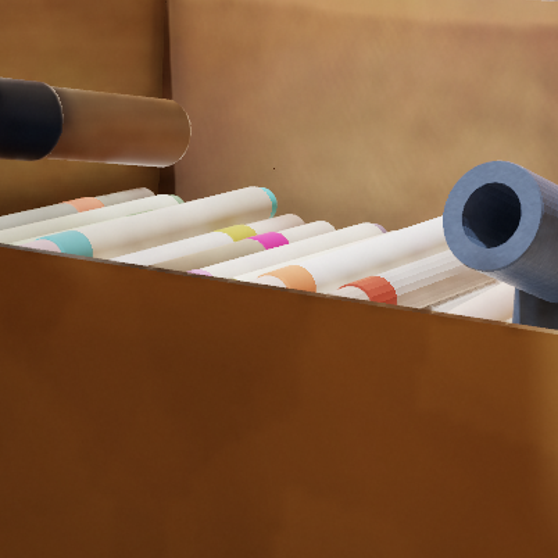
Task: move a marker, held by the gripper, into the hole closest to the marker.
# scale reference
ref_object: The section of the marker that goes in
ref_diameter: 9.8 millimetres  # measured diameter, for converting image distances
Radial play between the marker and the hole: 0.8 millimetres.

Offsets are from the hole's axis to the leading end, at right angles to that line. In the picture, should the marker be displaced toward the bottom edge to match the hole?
No
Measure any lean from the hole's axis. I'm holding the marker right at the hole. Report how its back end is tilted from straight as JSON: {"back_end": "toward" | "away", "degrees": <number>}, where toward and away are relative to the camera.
{"back_end": "away", "degrees": 4}
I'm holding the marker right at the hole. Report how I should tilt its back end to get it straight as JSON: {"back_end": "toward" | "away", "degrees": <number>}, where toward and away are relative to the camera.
{"back_end": "toward", "degrees": 4}
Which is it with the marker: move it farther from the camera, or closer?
Move it closer to the camera, 2.1 mm.
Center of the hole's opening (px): [491, 215]
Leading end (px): [169, 133]
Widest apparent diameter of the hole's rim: 67 px
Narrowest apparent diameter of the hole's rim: 57 px
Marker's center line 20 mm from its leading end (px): [69, 124]
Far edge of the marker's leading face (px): [146, 122]
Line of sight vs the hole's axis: 31°
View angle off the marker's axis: 44°
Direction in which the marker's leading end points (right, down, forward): [0.59, 0.09, 0.80]
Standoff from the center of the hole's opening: 87.1 mm
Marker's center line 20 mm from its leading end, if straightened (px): [86, 97]
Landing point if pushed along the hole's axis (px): [460, 259]
